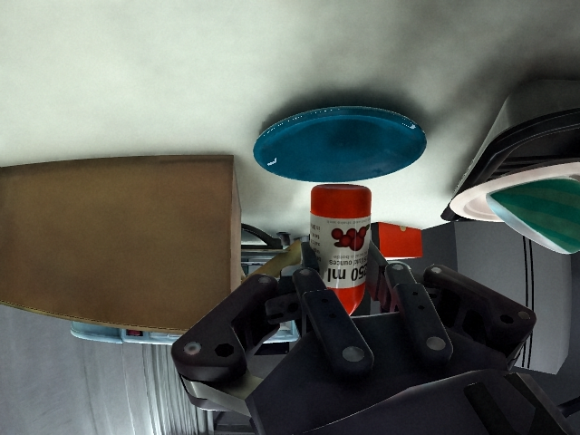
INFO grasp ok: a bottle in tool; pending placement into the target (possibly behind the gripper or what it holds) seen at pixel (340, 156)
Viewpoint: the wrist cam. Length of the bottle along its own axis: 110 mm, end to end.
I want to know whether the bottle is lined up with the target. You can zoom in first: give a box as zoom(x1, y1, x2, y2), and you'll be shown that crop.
zoom(200, 60, 490, 350)
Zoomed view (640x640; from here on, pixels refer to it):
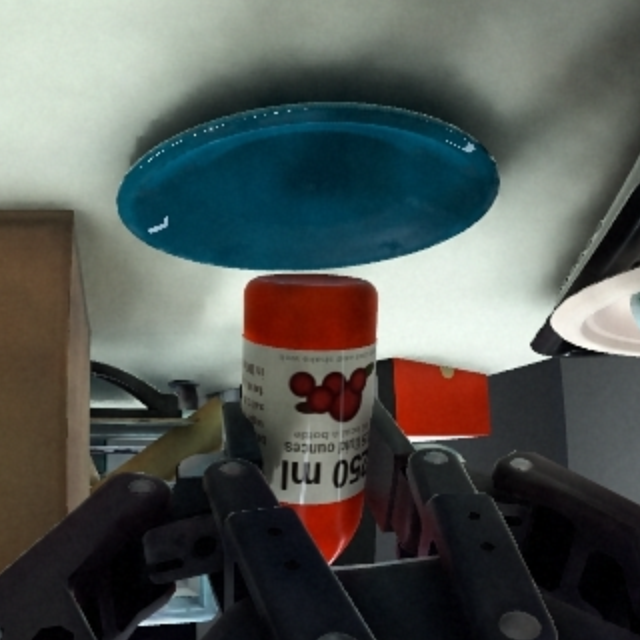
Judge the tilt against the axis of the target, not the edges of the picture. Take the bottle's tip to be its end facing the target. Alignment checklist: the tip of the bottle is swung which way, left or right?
right
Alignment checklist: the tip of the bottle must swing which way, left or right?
left
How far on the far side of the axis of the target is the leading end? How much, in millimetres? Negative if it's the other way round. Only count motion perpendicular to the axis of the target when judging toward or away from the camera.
-0.4
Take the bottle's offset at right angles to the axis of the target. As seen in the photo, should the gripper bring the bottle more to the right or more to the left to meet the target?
It should bring it more to the right.
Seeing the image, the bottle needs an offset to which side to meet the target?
The right
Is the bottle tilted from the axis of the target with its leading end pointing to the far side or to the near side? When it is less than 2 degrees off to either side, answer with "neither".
near side
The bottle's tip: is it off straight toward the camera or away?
Toward, by 23°.
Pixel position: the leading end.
(311, 278)
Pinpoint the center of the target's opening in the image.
(310, 213)
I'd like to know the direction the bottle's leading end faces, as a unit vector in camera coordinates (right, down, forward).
[0.00, -0.98, -0.22]
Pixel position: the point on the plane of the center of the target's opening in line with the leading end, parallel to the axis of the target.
(306, 213)
